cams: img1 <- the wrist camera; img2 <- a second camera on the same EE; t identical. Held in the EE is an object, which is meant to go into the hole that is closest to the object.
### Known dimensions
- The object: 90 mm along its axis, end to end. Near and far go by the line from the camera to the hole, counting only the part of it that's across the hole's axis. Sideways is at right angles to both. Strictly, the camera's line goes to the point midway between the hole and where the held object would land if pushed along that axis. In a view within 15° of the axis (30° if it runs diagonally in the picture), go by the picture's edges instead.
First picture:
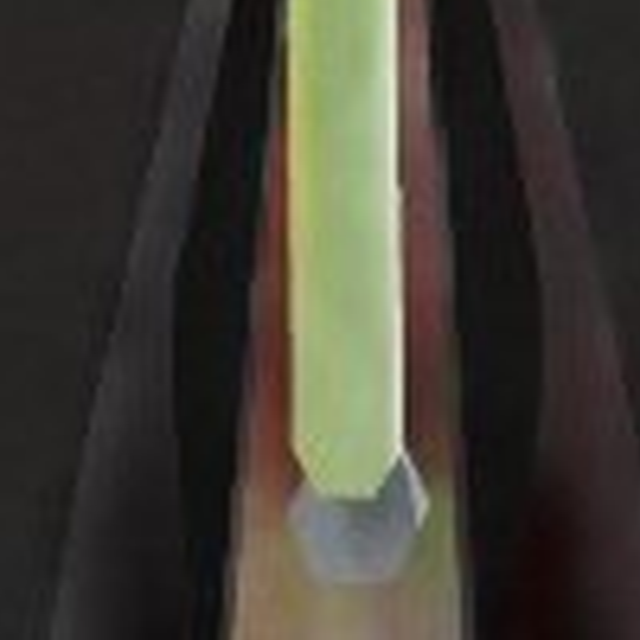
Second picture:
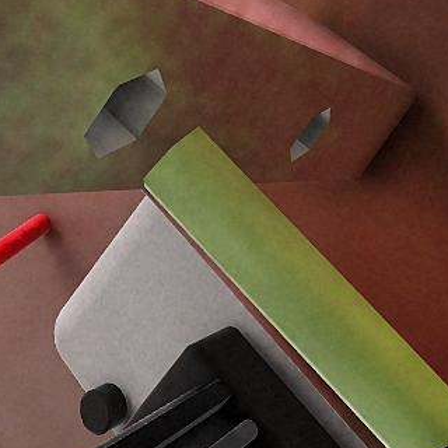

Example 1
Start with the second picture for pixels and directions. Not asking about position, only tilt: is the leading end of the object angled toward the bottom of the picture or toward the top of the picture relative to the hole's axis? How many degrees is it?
up, 5 degrees

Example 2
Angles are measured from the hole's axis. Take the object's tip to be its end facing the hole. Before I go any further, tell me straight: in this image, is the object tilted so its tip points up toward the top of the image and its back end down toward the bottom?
Yes

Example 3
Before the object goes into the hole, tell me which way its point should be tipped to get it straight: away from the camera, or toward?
Away

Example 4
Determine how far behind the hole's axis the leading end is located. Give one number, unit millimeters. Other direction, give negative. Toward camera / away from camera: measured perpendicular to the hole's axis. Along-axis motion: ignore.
0.3
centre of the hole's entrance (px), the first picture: [358, 507]
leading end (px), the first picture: [347, 451]
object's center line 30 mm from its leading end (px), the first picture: [353, 82]
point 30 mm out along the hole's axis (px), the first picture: [288, 229]
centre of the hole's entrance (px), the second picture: [127, 114]
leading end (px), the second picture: [170, 155]
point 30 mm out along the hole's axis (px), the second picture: [382, 353]
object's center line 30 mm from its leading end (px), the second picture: [418, 431]
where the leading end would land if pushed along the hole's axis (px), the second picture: [128, 115]
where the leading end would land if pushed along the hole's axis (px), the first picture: [360, 504]

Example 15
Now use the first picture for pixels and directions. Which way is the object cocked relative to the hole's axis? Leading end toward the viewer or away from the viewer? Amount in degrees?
toward, 9 degrees
